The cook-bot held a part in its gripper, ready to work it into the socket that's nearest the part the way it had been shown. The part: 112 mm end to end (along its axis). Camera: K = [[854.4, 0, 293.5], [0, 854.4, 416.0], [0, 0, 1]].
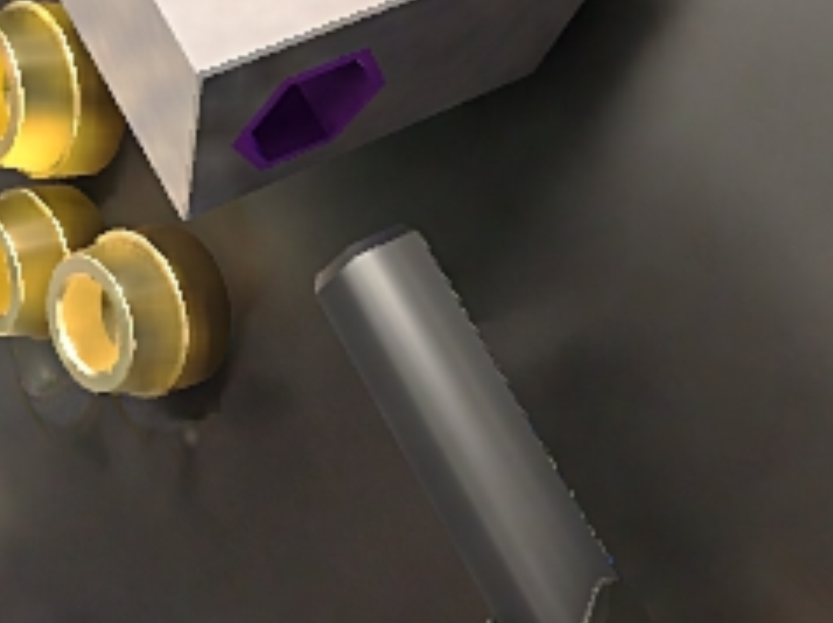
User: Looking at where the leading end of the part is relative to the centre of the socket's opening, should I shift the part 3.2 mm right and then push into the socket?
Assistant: Yes. It's already straight, so go ahead.

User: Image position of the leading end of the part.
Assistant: (364,254)

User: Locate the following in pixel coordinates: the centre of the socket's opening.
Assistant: (310,113)

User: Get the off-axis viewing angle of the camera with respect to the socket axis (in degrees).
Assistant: 66.4 degrees

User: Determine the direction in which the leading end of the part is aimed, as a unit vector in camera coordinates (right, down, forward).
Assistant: [-0.47, -0.87, 0.14]

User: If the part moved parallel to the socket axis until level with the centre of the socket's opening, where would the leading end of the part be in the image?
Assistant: (289,127)
